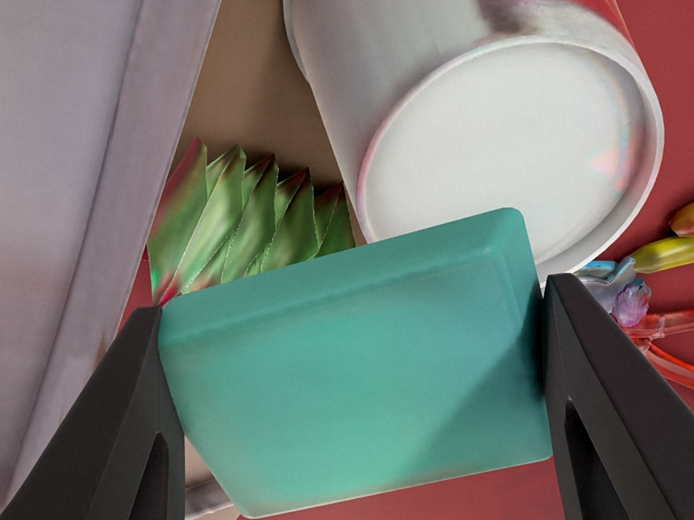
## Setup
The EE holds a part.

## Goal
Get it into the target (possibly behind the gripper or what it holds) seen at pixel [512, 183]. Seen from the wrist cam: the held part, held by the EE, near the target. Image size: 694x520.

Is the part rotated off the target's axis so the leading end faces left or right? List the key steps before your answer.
Leading end at (378, 357)
10 mm back along its center line: (383, 415)
If it were straight, that would be at (392, 414)
The difference has a component of 8.0 px left
At about 7.79 px/mm, that's 8.0 / 7.79 = 1.0 mm
Its tail end leans asin(1.0 / 10) = 6° that way, so its leading end points right
Final answer: Right

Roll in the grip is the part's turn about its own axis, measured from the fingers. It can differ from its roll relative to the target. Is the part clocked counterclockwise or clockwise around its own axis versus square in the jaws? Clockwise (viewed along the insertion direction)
Counterclockwise

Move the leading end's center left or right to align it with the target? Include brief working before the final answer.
Leading end at (378, 357), target at (512, 183)
Gap along the axis ≈ 34.9 mm
Pushed straight in, it lands at (343, 204)
Its miss has a component of 166.5 px left
Scale that way ≈ 6.02 px/mm
Offset = 166.5 / 6.02 = 27.7 mm
Final answer: Right
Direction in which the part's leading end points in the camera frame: [-0.05, -0.66, 0.75]
